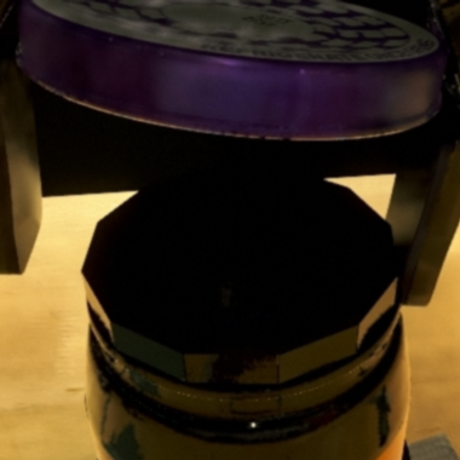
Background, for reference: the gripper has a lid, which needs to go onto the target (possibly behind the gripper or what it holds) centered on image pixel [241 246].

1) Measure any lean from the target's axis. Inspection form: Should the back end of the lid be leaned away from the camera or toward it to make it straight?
The back end should be leaned 11° toward the camera.
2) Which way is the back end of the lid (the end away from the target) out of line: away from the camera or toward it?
Away from the camera
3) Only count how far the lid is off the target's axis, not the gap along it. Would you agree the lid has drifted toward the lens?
No
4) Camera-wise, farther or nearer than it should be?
Farther
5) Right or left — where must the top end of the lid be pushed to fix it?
It must be pushed to the left.
